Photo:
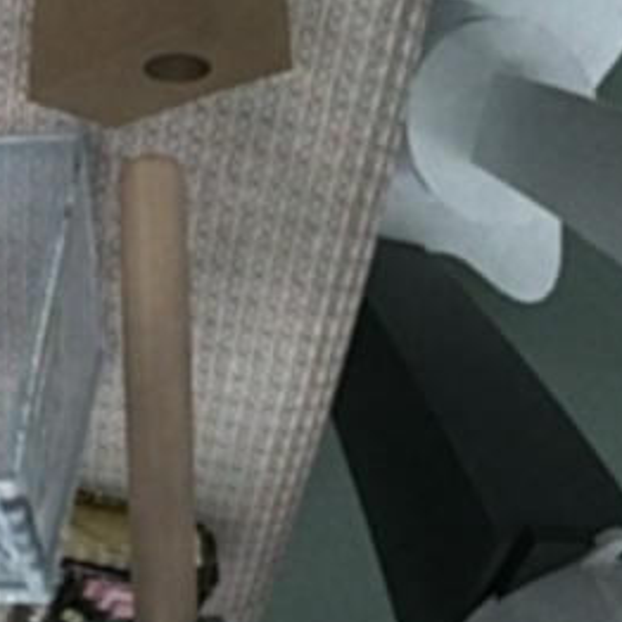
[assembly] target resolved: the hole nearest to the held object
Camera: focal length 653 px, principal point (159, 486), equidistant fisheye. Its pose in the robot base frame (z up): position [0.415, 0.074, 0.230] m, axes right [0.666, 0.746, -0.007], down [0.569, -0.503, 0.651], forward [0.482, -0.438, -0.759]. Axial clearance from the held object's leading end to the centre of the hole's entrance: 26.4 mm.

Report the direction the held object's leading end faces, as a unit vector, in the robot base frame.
[-0.65, 0.54, -0.53]

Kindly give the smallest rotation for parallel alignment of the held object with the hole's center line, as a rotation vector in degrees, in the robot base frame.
[1, 0, -1]
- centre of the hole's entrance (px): (177, 68)
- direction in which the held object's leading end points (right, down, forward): [-0.03, -0.99, -0.14]

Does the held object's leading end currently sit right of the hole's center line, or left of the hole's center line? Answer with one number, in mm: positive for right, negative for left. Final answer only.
-6
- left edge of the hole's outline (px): (143, 69)

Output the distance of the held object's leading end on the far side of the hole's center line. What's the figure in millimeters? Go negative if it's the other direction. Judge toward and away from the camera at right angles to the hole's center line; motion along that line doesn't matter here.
-5

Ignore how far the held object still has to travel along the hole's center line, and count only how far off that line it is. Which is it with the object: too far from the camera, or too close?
Too close to the camera, 5 mm.

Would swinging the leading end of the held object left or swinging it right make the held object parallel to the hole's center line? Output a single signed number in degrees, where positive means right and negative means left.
2

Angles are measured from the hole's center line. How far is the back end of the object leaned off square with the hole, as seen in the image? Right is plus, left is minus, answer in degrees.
2°
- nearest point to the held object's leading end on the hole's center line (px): (178, 165)
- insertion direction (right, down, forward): [0.00, -0.99, -0.15]
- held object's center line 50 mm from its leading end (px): (158, 374)
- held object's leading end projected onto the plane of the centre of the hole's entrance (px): (151, 60)
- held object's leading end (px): (151, 158)
